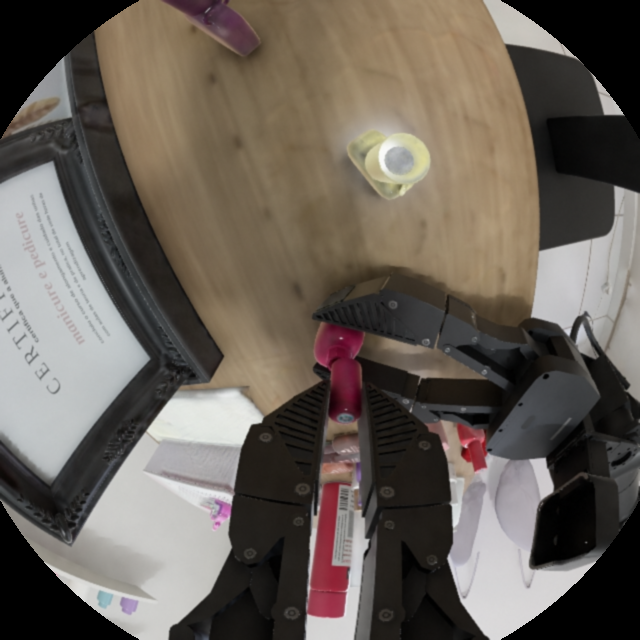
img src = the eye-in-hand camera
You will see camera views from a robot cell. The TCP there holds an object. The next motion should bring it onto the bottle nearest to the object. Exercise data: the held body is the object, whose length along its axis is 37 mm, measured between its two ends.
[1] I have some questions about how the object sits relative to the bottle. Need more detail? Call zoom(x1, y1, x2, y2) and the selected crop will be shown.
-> zoom(310, 330, 410, 430)
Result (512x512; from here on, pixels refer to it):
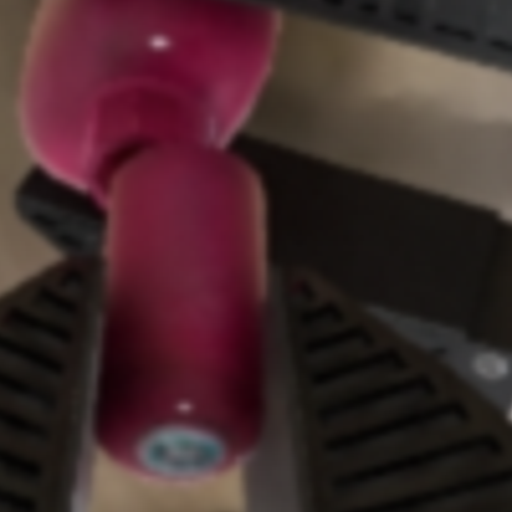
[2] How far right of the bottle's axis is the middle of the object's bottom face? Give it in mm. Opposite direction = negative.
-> 5.8
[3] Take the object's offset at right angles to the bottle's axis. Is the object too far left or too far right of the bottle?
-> right
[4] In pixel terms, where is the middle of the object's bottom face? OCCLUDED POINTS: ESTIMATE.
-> (186, 194)
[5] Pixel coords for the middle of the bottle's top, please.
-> (138, 177)
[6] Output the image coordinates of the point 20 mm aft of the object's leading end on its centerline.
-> (181, 325)
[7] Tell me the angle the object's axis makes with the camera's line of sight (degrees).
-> 45
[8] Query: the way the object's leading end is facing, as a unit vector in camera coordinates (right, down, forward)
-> [0.10, -0.56, 0.82]
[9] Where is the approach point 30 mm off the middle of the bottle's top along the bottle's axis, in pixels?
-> (120, 377)
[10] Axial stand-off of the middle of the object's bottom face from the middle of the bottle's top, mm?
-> 1.6 mm
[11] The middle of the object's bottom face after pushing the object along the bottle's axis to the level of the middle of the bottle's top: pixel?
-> (186, 184)
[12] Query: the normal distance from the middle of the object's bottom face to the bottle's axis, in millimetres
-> 5.8
